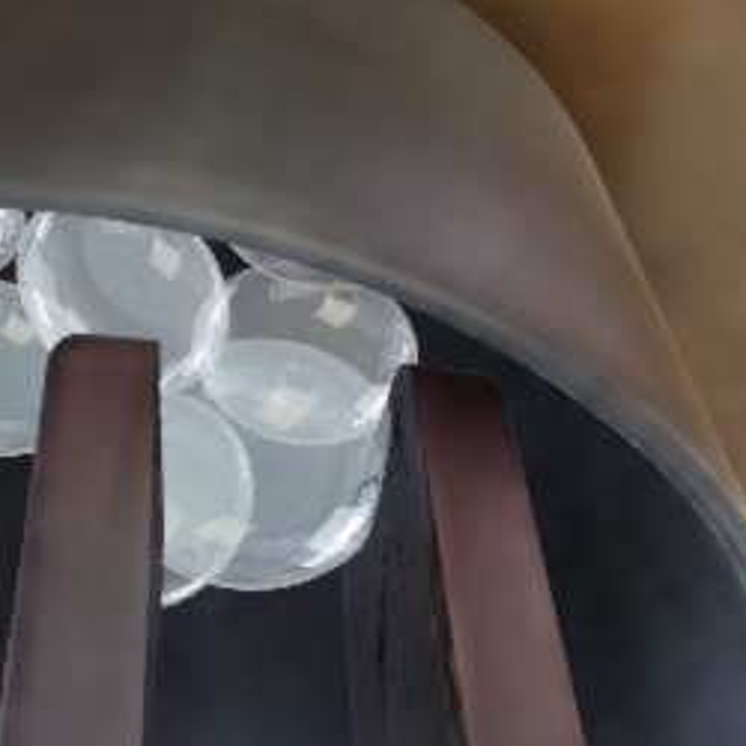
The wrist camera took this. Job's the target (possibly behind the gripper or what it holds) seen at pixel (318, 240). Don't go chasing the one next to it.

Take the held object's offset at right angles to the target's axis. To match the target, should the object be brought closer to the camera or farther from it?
Closer
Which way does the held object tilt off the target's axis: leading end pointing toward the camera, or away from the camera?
away
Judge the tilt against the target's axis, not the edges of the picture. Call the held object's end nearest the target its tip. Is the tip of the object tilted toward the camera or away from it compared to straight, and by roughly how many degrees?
Away from the camera, 8°
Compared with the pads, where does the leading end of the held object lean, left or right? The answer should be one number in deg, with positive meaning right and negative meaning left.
0
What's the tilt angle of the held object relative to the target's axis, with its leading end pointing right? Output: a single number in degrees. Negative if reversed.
-9
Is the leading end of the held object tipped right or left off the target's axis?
left
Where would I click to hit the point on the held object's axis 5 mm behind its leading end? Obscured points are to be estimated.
[256, 482]
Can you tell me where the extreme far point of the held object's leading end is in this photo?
[242, 522]
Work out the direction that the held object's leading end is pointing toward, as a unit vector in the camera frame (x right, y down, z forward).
[-0.04, -0.47, 0.88]
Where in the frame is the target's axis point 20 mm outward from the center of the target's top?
[286, 457]
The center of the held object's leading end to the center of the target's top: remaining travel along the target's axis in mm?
17.3 mm
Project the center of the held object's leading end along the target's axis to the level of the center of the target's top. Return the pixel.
[284, 242]
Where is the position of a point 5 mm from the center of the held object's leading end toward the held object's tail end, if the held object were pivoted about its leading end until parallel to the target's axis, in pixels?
[243, 488]
